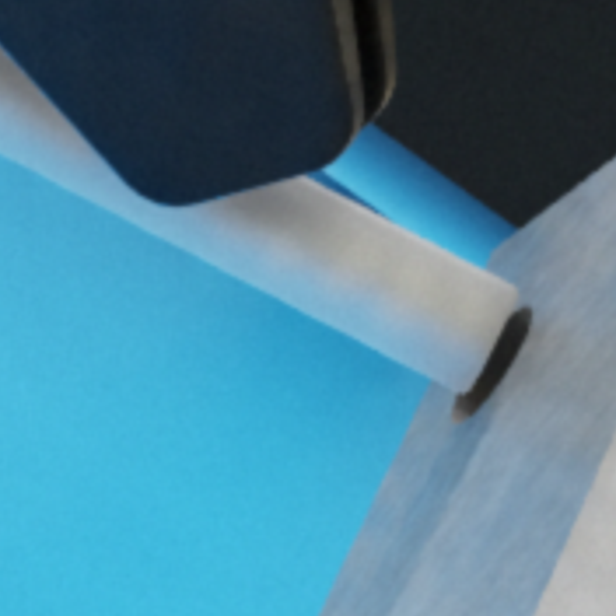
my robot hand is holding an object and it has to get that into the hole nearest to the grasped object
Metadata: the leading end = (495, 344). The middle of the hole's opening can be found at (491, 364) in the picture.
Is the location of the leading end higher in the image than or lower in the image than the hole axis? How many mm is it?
1.0 mm higher

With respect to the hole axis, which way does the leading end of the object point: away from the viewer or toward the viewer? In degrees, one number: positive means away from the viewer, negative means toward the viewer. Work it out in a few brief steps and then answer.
If it were straight, the object would be seen about 77° from end-on
It's seen about 90° from end-on
Its back end leans 90 - 77 = 13° away from the viewer, so its leading end points toward the viewer
=> -13

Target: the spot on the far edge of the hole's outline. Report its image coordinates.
(478, 355)

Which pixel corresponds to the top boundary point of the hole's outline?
(530, 304)

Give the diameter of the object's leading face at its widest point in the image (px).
121

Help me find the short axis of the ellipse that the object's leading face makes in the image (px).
1

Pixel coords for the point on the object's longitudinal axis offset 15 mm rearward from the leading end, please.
(224, 201)

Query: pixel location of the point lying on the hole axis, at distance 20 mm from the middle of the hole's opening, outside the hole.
(151, 146)

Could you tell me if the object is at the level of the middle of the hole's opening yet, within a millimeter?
Yes

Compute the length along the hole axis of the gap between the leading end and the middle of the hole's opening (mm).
0.8

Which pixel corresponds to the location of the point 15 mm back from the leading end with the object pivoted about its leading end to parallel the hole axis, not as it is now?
(240, 179)

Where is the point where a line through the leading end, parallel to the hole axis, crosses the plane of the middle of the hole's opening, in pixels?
(508, 352)

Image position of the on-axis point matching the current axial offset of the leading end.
(478, 356)
